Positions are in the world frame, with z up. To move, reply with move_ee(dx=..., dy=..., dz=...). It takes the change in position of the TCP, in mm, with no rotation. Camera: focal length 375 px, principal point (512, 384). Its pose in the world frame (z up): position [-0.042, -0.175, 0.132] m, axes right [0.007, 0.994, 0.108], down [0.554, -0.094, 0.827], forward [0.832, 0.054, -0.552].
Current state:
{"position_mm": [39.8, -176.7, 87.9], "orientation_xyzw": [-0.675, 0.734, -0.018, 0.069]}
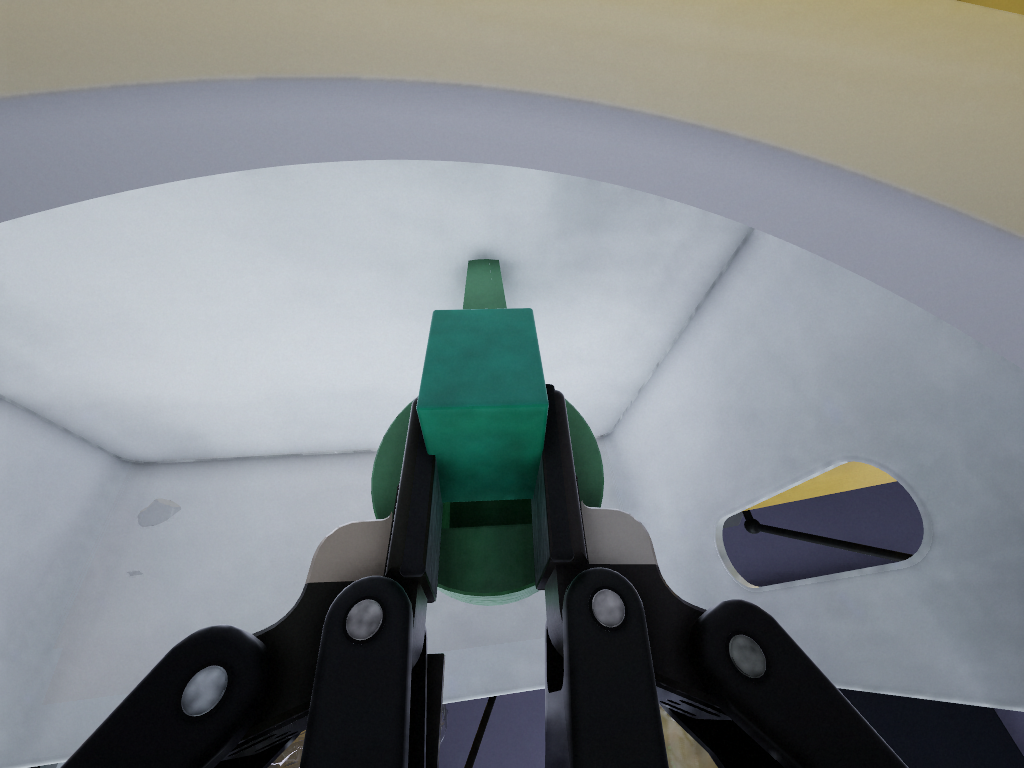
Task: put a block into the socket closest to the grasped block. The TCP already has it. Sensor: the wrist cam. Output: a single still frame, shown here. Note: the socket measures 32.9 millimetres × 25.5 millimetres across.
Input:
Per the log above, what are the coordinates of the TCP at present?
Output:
[39.8, -176.7, 87.9]
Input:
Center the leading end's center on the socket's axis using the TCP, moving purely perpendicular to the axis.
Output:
move_ee(dx=0.0, dy=-0.2, dz=0.8)
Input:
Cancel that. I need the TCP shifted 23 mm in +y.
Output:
move_ee(dx=0.0, dy=23.0, dz=0.0)
